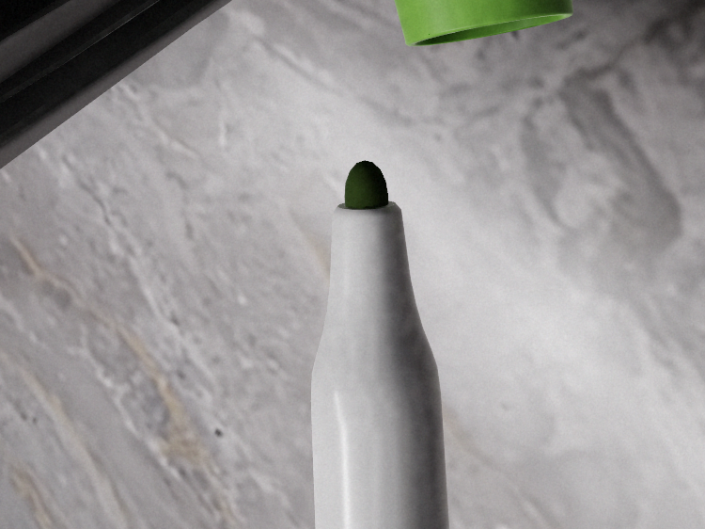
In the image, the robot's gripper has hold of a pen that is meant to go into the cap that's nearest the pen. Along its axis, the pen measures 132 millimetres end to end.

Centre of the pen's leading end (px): [364, 160]
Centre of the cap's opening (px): [489, 30]
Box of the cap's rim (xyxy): [416, 15, 564, 44]
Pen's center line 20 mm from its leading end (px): [380, 481]
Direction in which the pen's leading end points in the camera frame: [-0.04, -0.97, -0.22]
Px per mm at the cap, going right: 15.7
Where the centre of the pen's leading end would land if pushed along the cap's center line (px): [343, 48]
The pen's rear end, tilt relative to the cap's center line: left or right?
Left
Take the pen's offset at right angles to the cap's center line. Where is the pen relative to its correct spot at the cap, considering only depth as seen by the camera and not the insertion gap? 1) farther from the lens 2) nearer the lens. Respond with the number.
2
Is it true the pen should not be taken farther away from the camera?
No
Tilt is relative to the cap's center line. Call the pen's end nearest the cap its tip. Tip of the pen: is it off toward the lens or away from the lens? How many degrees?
Toward the lens, 7°
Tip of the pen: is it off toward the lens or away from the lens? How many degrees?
Toward the lens, 7°
